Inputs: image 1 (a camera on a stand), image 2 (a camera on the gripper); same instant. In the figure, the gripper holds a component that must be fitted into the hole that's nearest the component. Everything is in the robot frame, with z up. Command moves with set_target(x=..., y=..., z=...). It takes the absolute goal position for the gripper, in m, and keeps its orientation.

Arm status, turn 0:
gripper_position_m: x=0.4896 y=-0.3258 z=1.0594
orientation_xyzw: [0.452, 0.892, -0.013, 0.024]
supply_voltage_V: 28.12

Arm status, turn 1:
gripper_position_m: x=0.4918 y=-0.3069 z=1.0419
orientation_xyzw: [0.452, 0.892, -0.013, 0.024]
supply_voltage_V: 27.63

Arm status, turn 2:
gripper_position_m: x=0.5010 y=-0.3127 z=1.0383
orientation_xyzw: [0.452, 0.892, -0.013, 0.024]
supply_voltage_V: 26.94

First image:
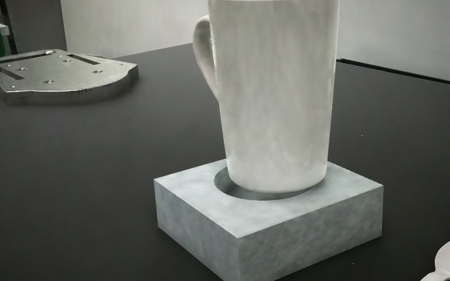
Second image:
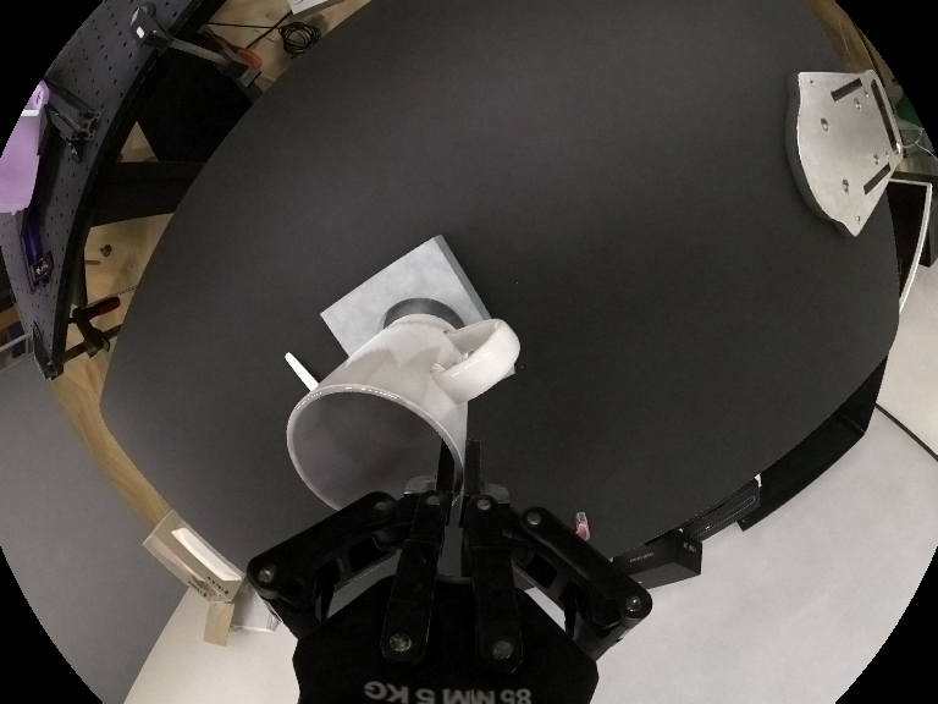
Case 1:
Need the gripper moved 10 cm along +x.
set_target(x=0.6010, y=-0.3127, z=1.0383)
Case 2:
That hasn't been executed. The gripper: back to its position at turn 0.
set_target(x=0.4896, y=-0.3258, z=1.0594)
